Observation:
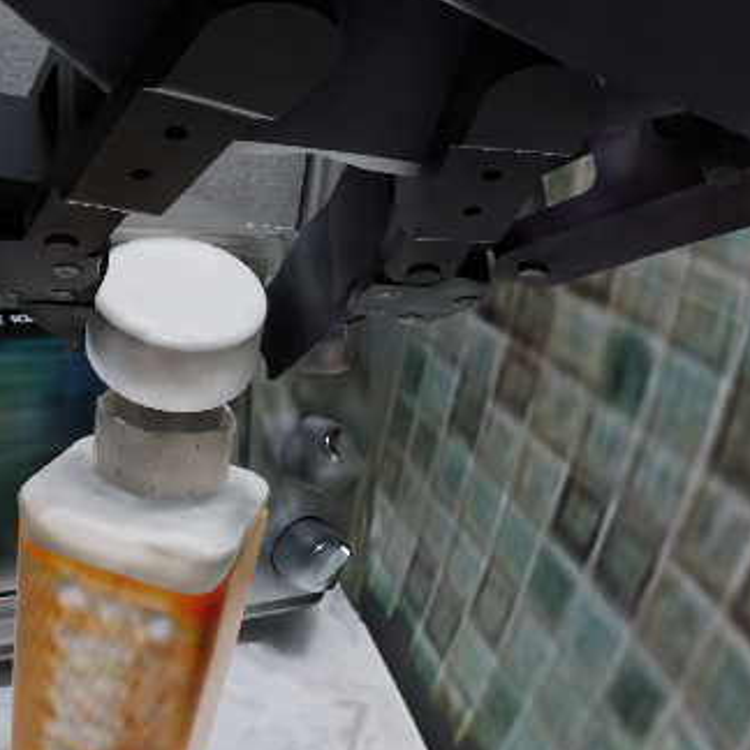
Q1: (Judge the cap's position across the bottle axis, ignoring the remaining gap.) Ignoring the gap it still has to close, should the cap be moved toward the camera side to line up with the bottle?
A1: No

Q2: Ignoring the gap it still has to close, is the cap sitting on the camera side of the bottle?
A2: Yes

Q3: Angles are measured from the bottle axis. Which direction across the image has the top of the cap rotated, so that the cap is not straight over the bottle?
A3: Right

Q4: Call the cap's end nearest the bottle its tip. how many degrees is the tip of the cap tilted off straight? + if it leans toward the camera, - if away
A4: -25.6°

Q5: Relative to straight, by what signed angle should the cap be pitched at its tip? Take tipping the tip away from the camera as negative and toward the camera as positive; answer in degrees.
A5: +25.6°

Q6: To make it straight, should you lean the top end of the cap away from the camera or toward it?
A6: away
